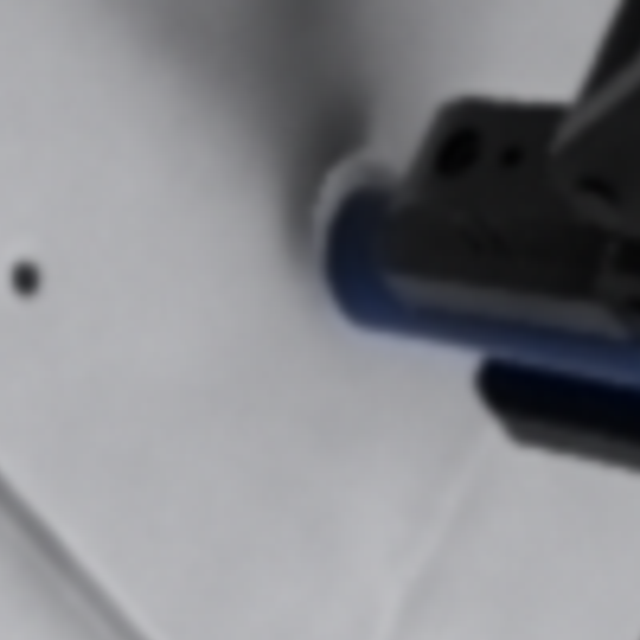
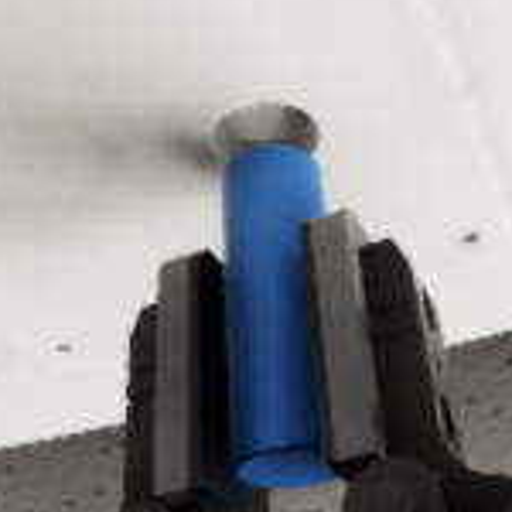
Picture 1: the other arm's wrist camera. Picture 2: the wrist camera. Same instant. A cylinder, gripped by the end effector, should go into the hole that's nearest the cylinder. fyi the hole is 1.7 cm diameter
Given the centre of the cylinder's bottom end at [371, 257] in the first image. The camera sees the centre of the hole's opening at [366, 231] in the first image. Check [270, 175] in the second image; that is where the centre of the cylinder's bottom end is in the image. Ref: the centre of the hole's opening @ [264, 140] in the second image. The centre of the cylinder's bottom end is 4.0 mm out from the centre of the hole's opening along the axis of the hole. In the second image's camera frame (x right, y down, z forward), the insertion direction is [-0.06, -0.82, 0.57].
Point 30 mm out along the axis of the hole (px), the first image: [550, 261]
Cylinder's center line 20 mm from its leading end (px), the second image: [279, 283]
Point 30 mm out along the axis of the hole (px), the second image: [278, 305]
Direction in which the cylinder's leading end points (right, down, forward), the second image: [-0.05, -0.82, 0.57]
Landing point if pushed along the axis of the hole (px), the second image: [269, 155]
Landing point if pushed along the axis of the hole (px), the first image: [348, 253]
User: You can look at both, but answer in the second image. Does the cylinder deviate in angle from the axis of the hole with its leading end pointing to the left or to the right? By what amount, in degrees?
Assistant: Right, 0.3 deg
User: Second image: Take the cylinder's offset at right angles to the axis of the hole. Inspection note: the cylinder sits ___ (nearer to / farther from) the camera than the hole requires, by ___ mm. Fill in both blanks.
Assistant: Farther from, 4 mm
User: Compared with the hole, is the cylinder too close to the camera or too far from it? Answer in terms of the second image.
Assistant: Too far
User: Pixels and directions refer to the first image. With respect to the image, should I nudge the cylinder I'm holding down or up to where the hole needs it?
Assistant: up
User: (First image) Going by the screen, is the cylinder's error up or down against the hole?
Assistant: The error is down on the screen.
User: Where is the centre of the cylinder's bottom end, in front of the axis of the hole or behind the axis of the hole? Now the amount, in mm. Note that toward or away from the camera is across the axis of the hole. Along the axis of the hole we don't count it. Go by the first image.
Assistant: In front, 3 mm
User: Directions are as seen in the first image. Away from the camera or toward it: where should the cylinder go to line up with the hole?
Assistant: Away from it
